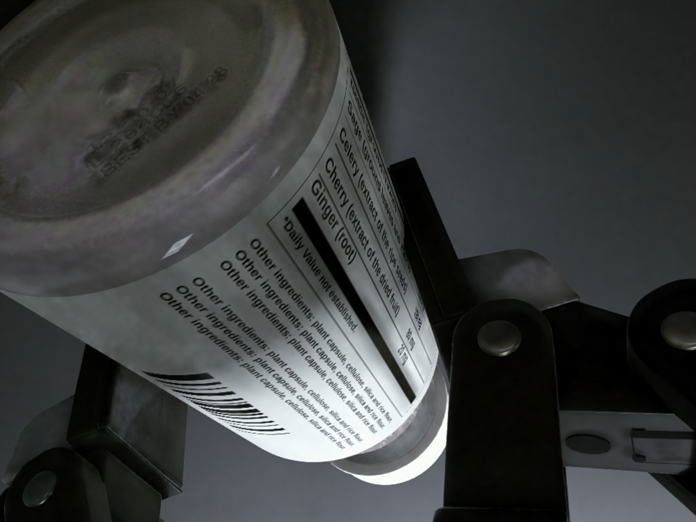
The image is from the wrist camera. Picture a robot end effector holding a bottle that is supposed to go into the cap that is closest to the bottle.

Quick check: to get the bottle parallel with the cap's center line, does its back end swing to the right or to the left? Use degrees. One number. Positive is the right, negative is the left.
-5.6
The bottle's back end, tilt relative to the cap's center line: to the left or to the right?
Right
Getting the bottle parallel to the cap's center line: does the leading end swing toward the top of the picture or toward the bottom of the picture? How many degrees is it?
Down, 7.0°
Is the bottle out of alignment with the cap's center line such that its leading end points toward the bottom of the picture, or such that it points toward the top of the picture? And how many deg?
Up, 7.0°
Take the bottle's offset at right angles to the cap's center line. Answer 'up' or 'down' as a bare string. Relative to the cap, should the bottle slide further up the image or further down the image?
up
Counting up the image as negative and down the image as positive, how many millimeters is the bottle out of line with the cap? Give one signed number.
+4.6 mm
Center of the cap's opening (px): (375, 402)
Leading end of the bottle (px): (354, 382)
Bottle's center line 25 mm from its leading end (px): (325, 344)
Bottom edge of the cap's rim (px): (377, 464)
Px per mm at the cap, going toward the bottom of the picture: 3.3
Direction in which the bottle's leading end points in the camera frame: [0.28, 0.48, 0.83]
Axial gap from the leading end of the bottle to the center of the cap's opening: 22.8 mm
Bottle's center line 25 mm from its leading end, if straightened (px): (314, 334)
